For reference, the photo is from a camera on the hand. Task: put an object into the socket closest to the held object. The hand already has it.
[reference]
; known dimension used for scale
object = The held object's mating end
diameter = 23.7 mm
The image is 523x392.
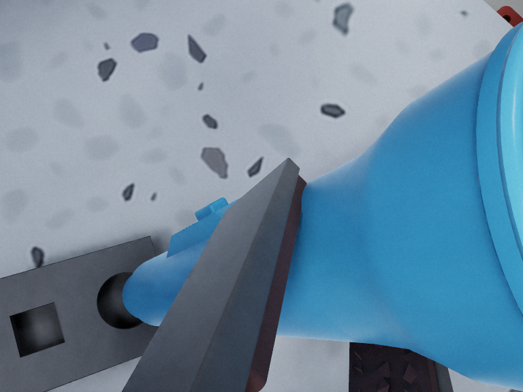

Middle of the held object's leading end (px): (145, 294)
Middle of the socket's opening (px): (126, 300)
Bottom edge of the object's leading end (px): (144, 319)
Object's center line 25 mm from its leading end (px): (163, 290)
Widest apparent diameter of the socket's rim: 59 px
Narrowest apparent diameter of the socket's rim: 56 px
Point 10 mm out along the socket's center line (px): (127, 299)
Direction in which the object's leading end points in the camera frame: [-0.49, 0.23, 0.84]
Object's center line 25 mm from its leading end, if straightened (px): (151, 292)
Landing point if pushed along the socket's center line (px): (145, 294)
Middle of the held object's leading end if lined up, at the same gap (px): (126, 300)
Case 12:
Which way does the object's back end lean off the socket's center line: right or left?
Right
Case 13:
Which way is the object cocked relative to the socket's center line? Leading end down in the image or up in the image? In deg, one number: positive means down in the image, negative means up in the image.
+2
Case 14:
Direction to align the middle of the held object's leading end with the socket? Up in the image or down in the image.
Down
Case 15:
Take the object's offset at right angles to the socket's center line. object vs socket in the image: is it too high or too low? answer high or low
high
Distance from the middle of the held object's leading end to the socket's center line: 0.90 cm
